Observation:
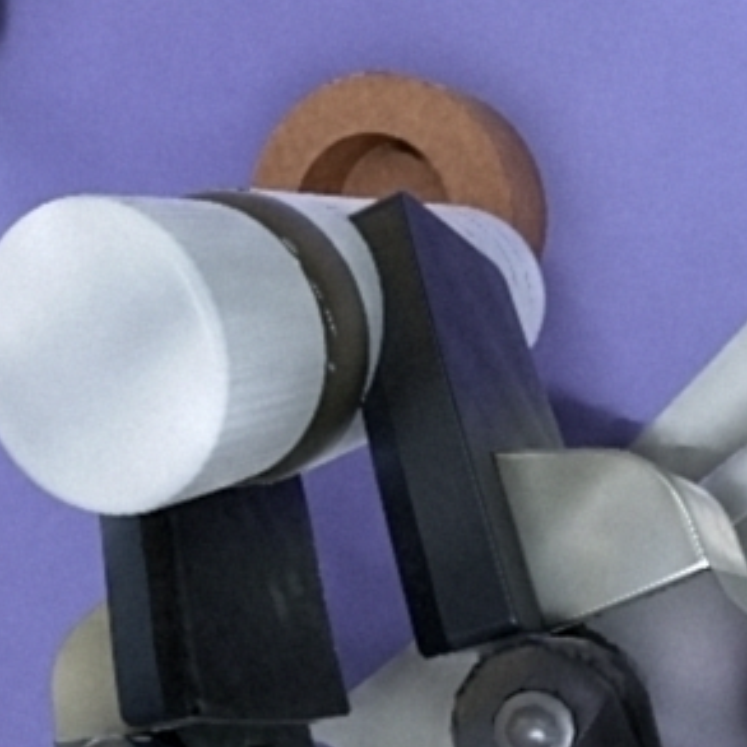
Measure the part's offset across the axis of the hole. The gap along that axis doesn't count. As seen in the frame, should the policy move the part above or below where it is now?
Above

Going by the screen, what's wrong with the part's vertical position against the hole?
It's low

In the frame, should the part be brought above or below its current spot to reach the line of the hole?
Above

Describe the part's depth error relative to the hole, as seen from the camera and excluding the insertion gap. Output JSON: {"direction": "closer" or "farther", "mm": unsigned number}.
{"direction": "closer", "mm": 15.6}

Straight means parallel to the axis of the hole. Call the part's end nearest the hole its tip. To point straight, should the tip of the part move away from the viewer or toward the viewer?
toward
